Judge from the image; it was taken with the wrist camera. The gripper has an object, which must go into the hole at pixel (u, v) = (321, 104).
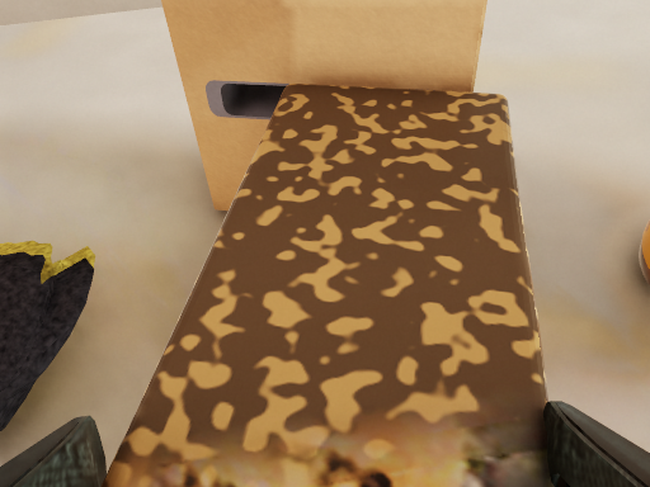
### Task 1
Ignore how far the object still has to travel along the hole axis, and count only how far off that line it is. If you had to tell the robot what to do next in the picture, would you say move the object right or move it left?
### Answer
I'd say move it left.
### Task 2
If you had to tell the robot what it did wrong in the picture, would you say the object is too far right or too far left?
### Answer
I'd say it's too far right.
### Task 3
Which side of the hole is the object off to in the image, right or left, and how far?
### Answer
Right, 24.6 mm
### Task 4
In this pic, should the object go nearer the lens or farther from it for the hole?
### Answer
Farther
